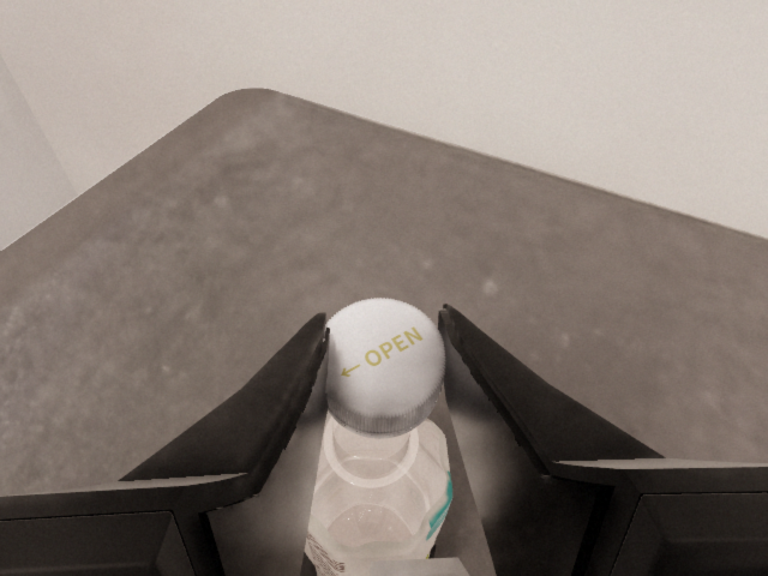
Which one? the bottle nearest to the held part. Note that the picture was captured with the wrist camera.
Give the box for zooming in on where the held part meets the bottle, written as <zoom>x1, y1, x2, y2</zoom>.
<zoom>260, 286, 550, 576</zoom>
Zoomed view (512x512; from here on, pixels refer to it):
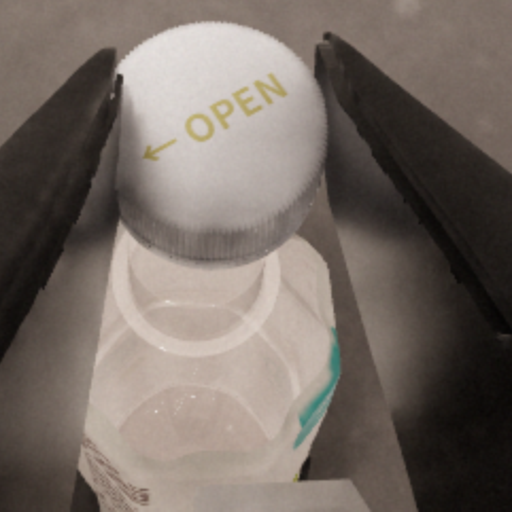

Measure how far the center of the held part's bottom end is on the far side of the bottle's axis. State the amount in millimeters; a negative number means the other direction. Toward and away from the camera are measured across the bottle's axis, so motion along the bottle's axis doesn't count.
-4.2

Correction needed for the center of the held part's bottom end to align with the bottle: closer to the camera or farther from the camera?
farther

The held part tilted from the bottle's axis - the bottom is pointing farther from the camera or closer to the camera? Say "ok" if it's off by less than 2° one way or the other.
farther

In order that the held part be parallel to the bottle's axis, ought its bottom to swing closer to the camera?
yes

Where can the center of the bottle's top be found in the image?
[197, 238]

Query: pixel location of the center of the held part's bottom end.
[211, 164]

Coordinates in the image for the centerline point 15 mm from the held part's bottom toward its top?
[212, 118]

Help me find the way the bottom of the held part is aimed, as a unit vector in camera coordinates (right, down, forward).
[-0.01, 0.55, 0.84]

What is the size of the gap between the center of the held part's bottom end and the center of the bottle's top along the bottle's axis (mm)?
33.8 mm

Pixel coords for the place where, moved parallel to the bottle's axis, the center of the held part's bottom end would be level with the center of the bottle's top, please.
[208, 262]

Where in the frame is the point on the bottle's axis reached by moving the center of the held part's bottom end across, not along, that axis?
[199, 138]
